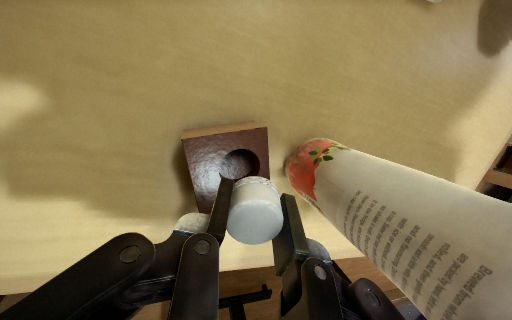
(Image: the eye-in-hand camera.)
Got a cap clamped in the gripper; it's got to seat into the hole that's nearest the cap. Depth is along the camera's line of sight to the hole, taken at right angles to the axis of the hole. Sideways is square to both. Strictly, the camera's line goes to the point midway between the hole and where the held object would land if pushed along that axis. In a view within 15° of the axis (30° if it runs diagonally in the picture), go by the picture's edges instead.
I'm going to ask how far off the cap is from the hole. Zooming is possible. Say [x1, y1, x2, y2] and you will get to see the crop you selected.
[190, 120, 330, 260]
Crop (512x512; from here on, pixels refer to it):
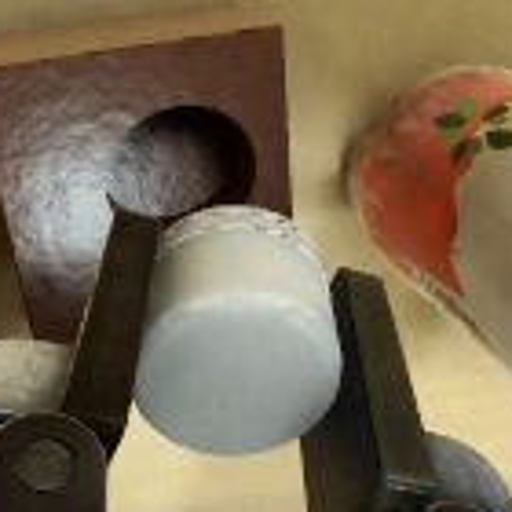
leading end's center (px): (232, 285)
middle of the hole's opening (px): (183, 178)
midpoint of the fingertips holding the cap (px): (234, 285)
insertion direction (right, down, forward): [-0.32, -0.34, 0.88]
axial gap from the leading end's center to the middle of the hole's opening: 33 mm
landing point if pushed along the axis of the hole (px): (185, 203)
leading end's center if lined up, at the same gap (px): (230, 255)
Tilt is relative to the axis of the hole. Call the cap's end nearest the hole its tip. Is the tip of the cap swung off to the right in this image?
Yes.
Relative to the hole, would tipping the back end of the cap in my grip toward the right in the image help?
Yes
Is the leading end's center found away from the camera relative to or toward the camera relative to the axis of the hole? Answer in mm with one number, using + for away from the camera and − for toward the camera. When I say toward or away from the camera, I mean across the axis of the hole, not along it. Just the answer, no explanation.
5
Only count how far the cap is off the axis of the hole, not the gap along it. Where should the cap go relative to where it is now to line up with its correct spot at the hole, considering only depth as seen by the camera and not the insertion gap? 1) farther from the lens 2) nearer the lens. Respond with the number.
2
